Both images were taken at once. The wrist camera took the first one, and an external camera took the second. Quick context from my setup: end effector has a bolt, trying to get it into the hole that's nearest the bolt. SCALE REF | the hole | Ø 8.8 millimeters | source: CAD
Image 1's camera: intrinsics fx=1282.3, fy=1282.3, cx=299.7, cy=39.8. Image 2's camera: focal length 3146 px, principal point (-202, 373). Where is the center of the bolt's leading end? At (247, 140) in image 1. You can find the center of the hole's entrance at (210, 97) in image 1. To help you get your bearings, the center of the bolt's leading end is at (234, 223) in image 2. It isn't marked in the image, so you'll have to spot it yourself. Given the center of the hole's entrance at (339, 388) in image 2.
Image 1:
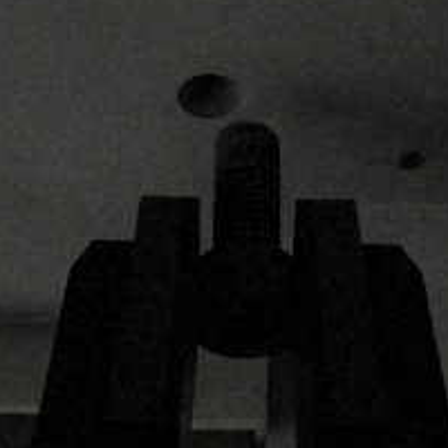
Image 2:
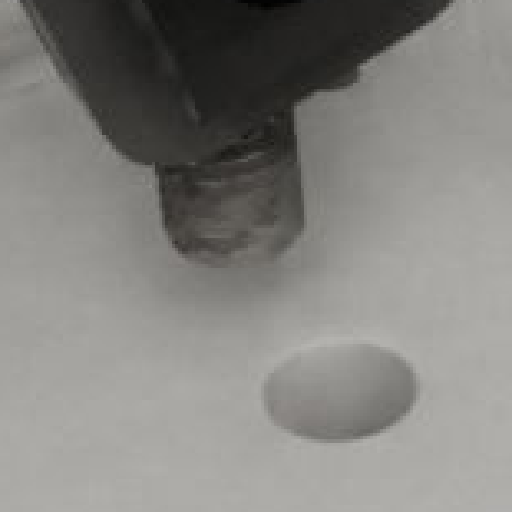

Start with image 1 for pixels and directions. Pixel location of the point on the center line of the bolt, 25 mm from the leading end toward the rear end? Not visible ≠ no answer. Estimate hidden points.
(245, 306)
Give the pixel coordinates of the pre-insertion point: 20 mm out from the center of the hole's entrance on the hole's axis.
(207, 215)
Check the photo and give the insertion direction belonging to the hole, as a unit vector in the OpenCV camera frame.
[-0.02, -0.71, 0.71]
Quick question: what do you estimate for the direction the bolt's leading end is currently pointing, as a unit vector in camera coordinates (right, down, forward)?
[-0.02, -0.71, 0.71]
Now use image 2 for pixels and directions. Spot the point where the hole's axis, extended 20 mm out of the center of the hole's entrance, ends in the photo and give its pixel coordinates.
(311, 118)
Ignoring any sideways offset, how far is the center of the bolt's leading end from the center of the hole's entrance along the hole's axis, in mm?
10.5 mm
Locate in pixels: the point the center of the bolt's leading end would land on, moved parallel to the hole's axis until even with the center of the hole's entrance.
(251, 359)
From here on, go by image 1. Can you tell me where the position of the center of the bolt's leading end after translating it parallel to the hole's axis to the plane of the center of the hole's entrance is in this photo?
(248, 80)
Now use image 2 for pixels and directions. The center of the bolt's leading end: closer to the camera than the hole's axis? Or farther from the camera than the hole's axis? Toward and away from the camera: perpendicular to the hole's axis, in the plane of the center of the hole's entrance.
farther
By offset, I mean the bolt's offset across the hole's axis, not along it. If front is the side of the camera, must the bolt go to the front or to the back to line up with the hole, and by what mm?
To the front, 3.5 mm.
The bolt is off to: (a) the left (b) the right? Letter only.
a
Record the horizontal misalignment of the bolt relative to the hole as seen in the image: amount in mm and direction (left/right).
5.0 mm left
